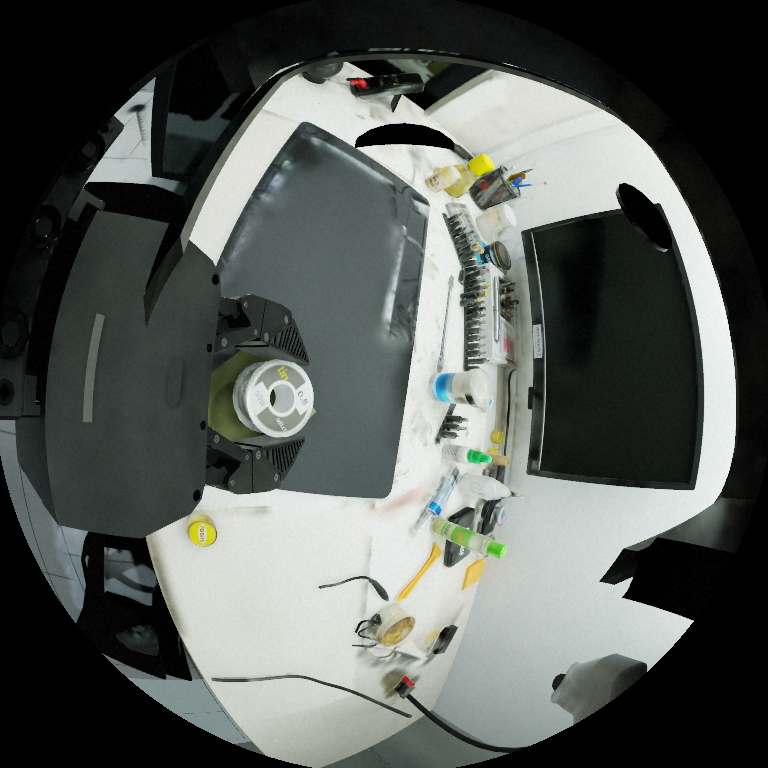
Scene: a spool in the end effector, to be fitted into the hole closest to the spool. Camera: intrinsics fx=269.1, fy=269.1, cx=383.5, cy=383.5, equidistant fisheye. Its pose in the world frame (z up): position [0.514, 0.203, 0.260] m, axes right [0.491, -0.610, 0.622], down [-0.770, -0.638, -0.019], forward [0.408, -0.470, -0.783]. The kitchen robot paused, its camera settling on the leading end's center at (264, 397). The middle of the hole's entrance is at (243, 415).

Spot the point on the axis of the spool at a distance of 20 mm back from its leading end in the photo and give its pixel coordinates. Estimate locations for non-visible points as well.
(275, 398)
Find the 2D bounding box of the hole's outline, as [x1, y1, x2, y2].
[209, 379, 276, 449]
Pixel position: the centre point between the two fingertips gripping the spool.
(292, 400)
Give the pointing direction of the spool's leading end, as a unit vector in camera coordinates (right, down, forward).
[-0.78, -0.01, 0.62]
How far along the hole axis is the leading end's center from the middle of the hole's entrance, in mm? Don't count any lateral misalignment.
Unclear when looking along the axis: roughly 0 to 20 mm. A look from the side would help.
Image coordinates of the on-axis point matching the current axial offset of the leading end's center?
(245, 415)
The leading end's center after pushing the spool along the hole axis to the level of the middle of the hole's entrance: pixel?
(262, 397)
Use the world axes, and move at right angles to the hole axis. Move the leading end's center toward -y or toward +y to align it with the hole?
+y
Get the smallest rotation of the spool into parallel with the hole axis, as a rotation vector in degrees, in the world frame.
[-11, -7, 0]
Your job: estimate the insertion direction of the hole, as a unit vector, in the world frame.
[0.00, 0.00, -1.00]
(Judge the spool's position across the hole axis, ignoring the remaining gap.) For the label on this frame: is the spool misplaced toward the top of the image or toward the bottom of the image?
Top
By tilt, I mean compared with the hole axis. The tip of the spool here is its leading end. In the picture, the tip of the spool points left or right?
left
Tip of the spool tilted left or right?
Left
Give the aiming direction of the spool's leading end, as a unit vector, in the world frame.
[-0.12, 0.19, -0.97]
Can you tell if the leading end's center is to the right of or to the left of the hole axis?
Right
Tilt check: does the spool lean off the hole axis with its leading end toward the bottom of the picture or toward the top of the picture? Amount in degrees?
1° up
